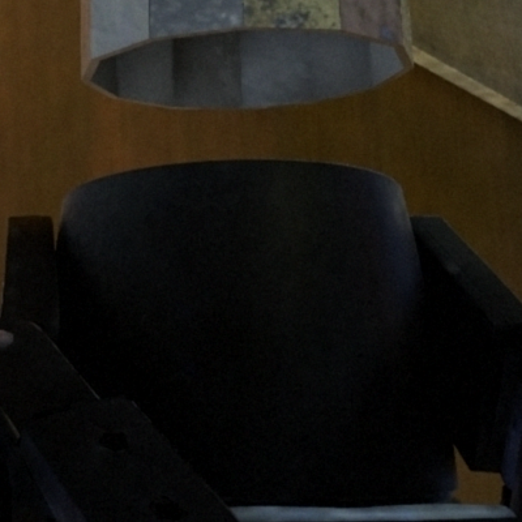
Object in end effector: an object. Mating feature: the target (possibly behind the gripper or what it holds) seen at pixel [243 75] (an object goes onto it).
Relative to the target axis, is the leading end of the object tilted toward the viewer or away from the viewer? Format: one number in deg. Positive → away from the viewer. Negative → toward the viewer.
3
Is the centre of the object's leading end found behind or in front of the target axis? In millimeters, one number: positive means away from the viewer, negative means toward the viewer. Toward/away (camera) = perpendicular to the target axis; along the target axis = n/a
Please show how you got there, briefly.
Leading end at (227, 195), target at (243, 75)
Gap along the axis ≈ 17.9 mm
Pushed straight on, it lands at (222, 82)
Its miss has a component of 5.9 px away from the viewer
Scale that way ≈ 1.58 px/mm
Offset = 5.9 / 1.58 = 3.7 mm
Answer: 3.7
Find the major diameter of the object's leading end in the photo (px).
339 px
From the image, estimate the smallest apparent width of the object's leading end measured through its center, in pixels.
66 px
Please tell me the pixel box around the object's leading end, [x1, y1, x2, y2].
[63, 157, 400, 224]
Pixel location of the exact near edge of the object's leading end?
(224, 157)
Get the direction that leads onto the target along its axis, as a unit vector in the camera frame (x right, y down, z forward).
[-0.01, -0.97, 0.23]
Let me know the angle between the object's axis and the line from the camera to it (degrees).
79 degrees
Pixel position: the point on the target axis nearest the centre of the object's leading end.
(249, 191)
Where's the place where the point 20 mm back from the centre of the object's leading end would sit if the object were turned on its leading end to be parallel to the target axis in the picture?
(233, 328)
